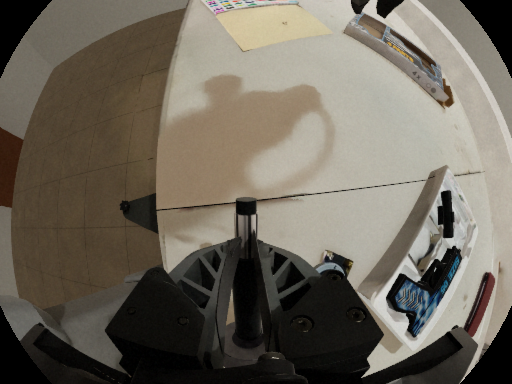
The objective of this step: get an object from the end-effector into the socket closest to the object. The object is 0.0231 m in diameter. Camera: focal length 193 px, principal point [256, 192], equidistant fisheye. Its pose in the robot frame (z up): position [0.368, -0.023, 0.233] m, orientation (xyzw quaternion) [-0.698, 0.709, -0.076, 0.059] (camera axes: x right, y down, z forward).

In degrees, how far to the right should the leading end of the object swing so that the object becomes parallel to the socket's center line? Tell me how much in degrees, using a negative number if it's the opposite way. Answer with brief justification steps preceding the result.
Leading end at [248, 331]
50 mm back along its center line: [247, 289]
If it were straight, that would be at [246, 284]
The difference has a component of 0.6 px to the right
At about 1.36 px/mm, that's 0.6 / 1.36 = 0.4 mm
Its back end leans asin(0.4 / 50) = 0° that way
=> 0
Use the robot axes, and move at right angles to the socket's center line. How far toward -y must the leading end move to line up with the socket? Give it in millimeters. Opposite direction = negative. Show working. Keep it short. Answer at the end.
Move to the right ≈ -0.7 mm, along [0.01, -1.00, -0.04]
Move away from the viewer ≈ -0.8 mm, along [0.25, 0.04, -0.97]
y: -0.7 × -1.0 + -0.8 × 0.04 = 0.7 mm
=> -0.7
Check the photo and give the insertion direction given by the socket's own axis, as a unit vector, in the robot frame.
[-0.97, 0.00, -0.25]
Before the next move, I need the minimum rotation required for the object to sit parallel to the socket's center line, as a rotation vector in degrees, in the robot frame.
[0, 7, 1]
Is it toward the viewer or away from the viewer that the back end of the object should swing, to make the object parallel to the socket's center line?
Away
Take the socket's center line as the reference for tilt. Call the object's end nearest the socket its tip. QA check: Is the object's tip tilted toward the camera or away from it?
The tip is tilted 7° away from the camera.
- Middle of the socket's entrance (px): [248, 337]
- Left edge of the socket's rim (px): [231, 337]
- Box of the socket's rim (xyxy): [232, 327, 264, 348]
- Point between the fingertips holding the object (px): [246, 235]
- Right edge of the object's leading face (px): [262, 330]
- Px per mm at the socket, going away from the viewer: 0.8
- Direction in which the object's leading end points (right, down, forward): [0.00, 0.98, 0.18]
